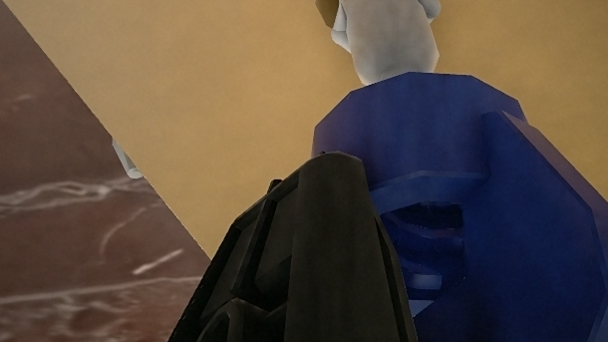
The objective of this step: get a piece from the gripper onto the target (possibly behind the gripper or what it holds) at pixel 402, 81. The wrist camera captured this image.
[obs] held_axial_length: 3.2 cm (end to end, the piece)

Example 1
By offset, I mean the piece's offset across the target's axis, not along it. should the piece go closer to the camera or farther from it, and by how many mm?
farther from the camera, 3 mm
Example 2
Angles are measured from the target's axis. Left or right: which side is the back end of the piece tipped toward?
Left
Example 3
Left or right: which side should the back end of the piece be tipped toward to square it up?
Right
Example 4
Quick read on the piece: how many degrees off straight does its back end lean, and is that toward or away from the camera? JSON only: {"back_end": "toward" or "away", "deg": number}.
{"back_end": "toward", "deg": 2}
